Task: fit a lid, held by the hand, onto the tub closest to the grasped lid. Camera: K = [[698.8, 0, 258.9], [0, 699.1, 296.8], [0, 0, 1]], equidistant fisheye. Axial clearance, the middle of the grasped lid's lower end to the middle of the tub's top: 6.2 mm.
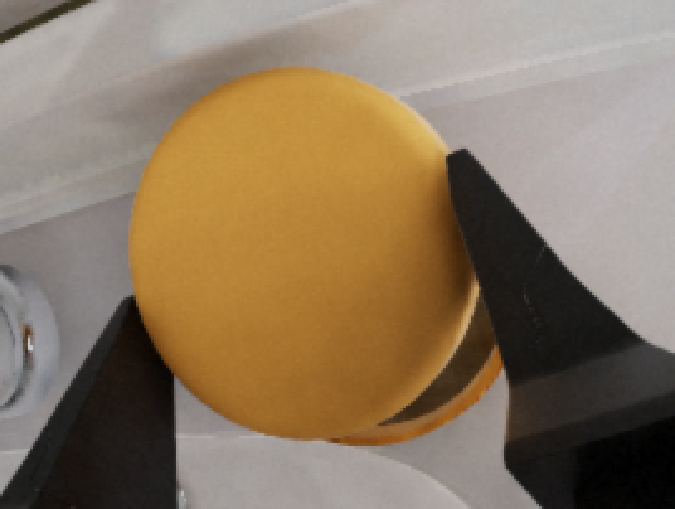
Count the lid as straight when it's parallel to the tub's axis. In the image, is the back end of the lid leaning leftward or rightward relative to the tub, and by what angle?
Leftward, 9°
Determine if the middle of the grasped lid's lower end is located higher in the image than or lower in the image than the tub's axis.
Higher
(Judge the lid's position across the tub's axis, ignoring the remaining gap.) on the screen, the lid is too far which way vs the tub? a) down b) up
b
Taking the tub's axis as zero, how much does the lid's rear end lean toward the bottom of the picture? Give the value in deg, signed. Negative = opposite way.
4
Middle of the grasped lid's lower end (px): (303, 253)
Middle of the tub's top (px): (356, 291)
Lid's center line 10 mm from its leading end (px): (281, 257)
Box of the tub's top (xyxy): [208, 131, 518, 448]
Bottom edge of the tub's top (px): (353, 448)
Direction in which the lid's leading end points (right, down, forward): [0.46, -0.14, 0.88]
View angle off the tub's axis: 11°
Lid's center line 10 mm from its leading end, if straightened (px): (289, 253)
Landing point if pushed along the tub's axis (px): (310, 252)
